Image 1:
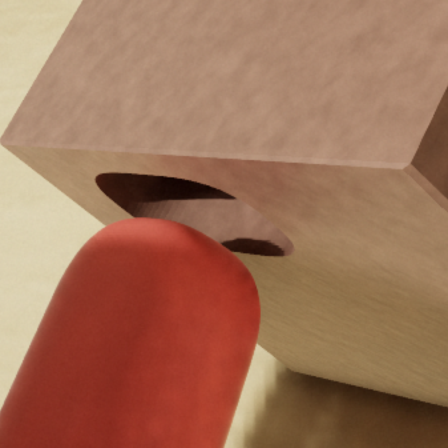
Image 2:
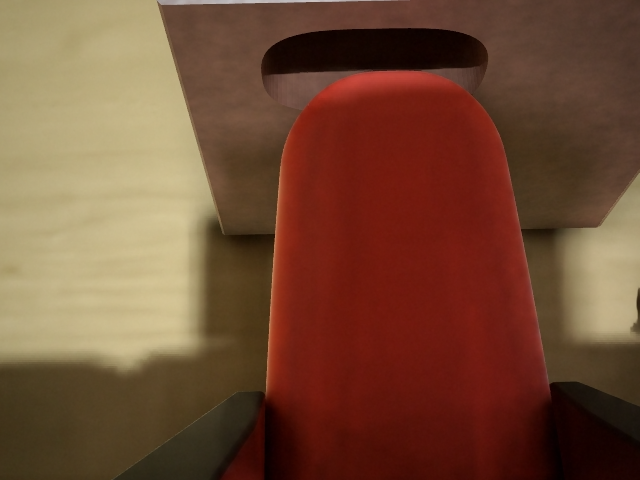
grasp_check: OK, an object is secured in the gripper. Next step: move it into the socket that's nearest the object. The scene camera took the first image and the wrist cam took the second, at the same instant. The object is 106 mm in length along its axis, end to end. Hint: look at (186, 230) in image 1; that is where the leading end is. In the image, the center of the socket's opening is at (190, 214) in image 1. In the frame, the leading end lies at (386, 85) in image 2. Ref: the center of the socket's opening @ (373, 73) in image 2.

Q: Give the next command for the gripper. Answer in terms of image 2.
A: Tilt the object's back end 8° to the near side, pivoting on its leading end. Move the object 2.0 mm left. Then slide it straight in.
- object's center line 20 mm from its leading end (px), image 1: (136, 359)
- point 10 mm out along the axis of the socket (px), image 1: (159, 272)
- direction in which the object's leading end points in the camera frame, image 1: [0.36, -0.89, 0.27]
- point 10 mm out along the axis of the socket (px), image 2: (376, 124)
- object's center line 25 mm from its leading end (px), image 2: (395, 232)
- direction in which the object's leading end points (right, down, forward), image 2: [-0.03, -0.95, 0.31]
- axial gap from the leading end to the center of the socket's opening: 2.9 mm
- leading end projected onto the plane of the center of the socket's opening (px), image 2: (385, 70)
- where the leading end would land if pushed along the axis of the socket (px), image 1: (196, 212)
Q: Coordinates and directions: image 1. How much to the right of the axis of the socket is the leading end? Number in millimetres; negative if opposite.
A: 0.6
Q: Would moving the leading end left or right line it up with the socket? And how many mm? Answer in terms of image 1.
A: 0.6 mm left
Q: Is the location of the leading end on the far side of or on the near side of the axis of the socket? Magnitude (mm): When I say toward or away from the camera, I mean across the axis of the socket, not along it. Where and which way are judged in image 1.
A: 1.9 mm to the near side
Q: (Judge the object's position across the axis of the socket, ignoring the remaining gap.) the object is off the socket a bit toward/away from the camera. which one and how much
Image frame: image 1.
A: toward, 1.9 mm
